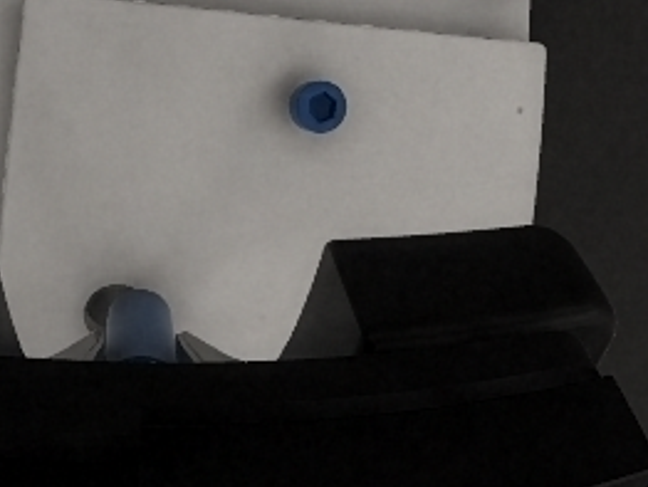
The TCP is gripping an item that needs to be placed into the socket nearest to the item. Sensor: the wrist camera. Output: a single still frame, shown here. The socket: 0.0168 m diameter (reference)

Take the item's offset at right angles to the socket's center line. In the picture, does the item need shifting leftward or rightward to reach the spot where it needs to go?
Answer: It needs shifting leftward.
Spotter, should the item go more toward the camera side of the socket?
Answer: Yes
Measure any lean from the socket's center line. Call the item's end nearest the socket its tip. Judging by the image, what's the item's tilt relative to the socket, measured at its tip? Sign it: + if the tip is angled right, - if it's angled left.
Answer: 4°
